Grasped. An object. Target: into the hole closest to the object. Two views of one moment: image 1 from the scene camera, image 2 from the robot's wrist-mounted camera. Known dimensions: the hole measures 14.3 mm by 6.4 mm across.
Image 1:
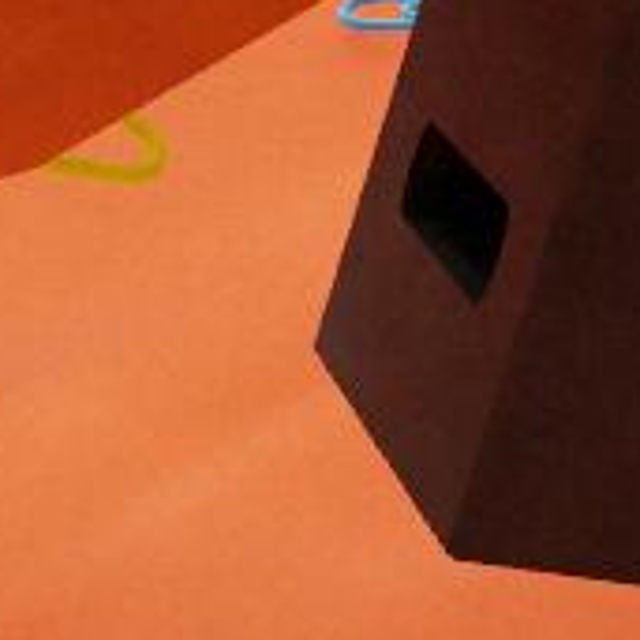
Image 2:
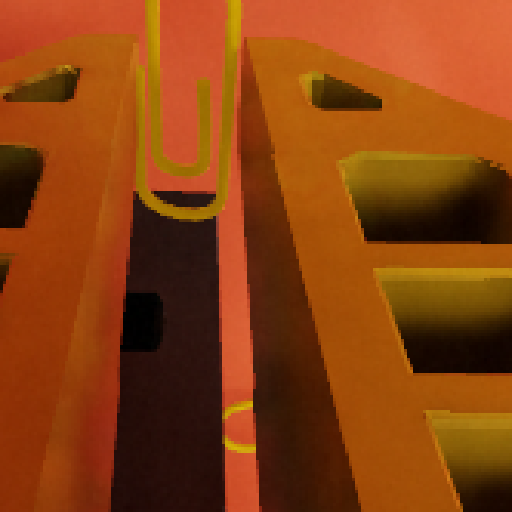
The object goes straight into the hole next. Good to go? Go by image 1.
No. Swing the object's rear end 3.4° away from the viewer, pivoting on its leading end. Roll it 10.3° anticlockwise, as seen from its rear end. Move the object 8 mm toward the viewer. Then push it straight in.

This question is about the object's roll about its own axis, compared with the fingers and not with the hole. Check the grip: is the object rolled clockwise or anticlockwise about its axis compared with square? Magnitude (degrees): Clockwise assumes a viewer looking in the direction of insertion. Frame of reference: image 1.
Clockwise, 9.9°
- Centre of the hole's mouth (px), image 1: (452, 209)
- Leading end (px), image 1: (164, 148)
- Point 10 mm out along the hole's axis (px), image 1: (299, 182)
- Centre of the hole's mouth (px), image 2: (96, 319)
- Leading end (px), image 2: (180, 216)
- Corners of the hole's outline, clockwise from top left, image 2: (30, 289), (165, 292), (164, 351), (23, 347)
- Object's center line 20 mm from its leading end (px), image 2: (181, 86)
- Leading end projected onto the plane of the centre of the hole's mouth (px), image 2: (171, 300)
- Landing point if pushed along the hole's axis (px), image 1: (396, 191)

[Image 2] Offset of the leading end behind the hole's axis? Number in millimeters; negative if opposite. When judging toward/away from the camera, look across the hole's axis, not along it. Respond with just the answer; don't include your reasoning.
+3

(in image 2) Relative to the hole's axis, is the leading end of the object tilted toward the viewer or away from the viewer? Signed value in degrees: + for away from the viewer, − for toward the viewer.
+0.8
